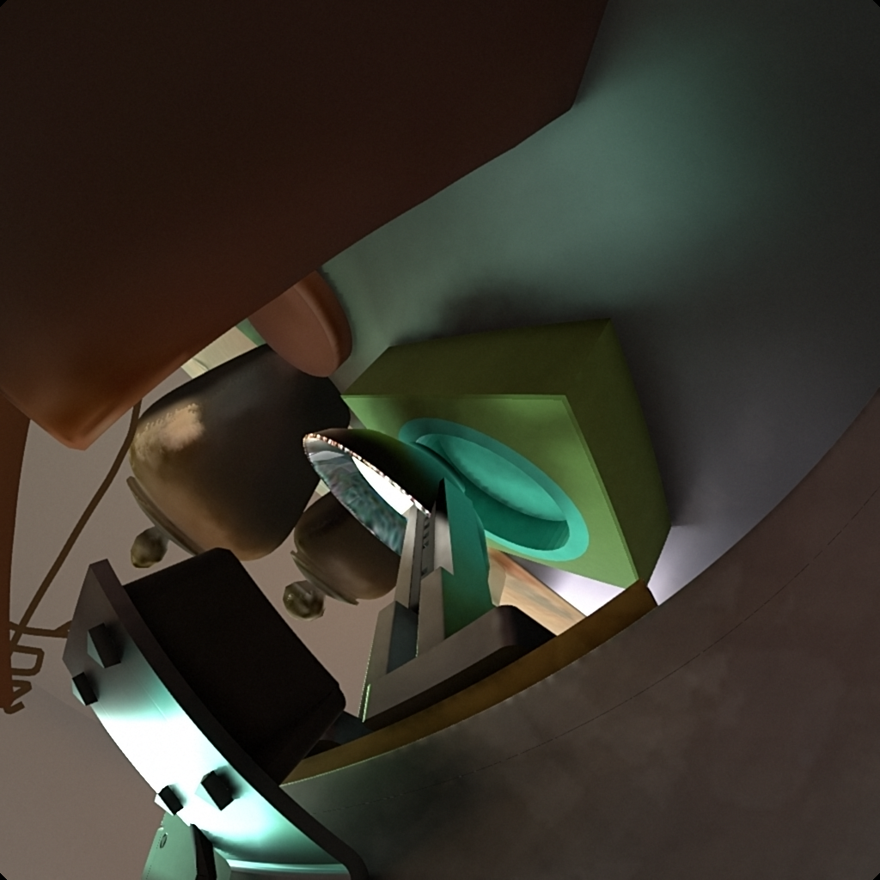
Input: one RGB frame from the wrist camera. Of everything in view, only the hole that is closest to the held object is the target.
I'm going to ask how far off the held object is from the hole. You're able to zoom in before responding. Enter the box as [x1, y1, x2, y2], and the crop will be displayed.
[270, 240, 700, 670]
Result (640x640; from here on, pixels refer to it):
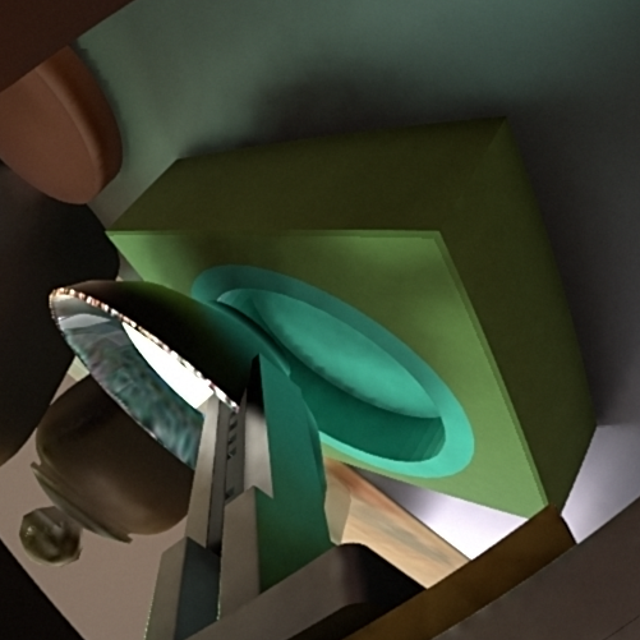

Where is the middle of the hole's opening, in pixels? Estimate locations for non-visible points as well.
(323, 383)

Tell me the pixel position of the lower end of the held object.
(244, 341)

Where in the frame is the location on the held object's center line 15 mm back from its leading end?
(207, 383)

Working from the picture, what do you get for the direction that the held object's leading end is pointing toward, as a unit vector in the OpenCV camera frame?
[0.60, -0.68, 0.41]

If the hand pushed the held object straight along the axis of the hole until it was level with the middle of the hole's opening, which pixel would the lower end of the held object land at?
(257, 324)

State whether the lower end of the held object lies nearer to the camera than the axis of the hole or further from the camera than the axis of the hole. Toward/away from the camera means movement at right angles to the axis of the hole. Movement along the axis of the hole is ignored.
nearer

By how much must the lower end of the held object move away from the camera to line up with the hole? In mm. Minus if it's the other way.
6.9

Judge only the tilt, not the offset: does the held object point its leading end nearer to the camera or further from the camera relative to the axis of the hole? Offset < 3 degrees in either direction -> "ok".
ok

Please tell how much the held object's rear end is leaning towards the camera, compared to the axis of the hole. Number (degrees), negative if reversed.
0

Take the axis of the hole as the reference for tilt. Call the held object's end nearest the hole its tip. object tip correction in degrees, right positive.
-3

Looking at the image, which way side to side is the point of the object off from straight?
Right

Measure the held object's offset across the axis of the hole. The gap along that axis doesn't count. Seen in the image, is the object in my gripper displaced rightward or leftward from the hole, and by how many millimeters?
Leftward, 23.4 mm

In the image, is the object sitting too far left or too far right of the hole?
Left
